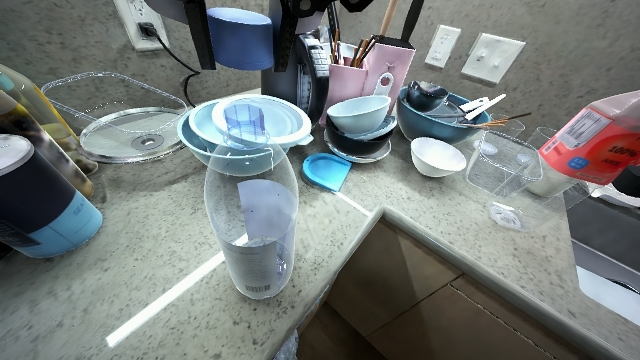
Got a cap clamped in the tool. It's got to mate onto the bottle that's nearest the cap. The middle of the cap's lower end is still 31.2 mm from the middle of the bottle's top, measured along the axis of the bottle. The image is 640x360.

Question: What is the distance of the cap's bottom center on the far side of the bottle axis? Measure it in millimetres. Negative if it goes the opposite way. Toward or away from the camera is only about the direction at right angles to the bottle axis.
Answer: -2.8
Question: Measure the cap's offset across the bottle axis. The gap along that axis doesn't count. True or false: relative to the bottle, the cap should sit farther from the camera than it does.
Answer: True
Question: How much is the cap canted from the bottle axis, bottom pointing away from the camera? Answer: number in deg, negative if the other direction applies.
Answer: 3
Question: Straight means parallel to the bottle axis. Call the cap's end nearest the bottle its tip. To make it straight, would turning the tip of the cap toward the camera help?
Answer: Yes
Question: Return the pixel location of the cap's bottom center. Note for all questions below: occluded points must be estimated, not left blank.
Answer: [244, 59]
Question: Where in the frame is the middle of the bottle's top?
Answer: [244, 112]
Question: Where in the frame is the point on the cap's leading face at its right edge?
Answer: [273, 61]
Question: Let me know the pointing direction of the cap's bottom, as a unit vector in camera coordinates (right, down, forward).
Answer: [-0.17, 0.68, 0.71]
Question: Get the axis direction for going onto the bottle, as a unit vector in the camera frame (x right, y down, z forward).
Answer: [-0.14, 0.71, 0.69]
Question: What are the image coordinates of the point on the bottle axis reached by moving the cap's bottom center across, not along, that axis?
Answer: [237, 57]
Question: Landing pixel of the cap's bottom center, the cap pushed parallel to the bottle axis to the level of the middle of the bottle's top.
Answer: [250, 114]
